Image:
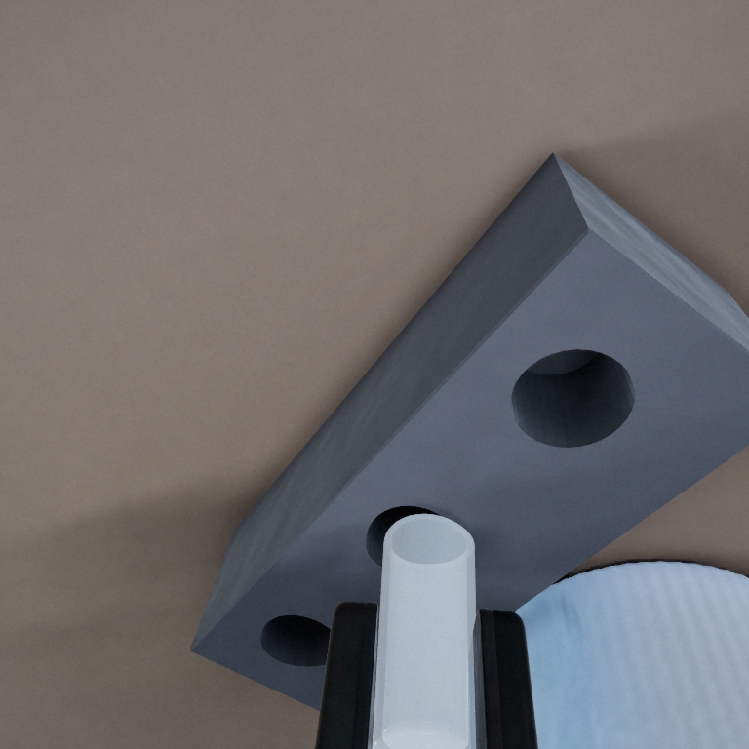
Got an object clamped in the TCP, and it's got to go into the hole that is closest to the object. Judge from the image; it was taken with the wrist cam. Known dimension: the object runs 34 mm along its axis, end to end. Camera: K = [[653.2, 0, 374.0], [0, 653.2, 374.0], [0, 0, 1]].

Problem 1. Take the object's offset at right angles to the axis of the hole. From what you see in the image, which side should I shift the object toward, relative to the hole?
The left
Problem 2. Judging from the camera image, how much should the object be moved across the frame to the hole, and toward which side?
3 mm toward the left
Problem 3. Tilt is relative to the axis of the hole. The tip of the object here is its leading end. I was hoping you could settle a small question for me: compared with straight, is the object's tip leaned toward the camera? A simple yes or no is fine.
Yes
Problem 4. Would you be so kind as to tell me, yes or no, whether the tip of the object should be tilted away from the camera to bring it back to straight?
Yes
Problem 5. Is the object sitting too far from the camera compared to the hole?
No
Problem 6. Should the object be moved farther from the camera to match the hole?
Yes
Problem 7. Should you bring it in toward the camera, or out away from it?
Out away from it
